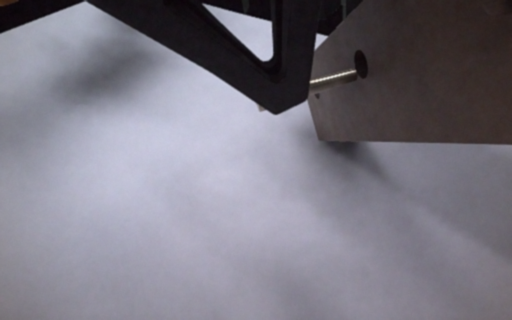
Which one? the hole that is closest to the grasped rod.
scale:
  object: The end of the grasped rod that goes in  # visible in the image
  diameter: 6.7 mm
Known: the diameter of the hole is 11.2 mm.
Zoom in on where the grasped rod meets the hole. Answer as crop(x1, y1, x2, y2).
crop(300, 30, 400, 130)
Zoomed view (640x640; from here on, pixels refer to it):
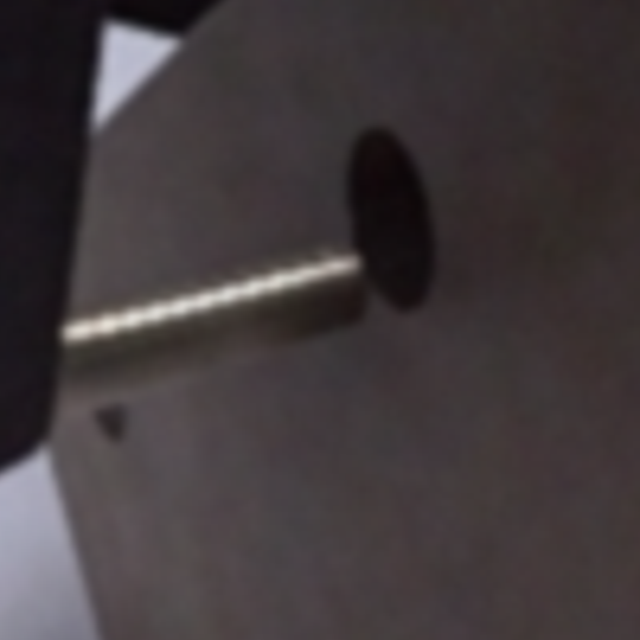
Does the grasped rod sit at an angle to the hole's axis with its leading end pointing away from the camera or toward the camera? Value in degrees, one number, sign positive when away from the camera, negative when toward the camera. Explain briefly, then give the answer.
If it were straight, the grasped rod would be seen about 67° from end-on
It's seen about 68° from end-on
Its back end leans 68 - 67 = 1° away from the camera, so its leading end points toward the camera
Final answer: -1
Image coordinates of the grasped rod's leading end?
[352, 281]
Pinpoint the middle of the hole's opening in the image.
[389, 220]
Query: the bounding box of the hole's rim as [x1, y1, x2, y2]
[347, 126, 434, 313]
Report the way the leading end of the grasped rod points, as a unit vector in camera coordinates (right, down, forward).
[0.96, -0.28, 0.04]
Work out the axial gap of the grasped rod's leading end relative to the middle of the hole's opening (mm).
2.3
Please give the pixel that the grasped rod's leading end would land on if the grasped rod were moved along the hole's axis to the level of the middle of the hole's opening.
[387, 270]
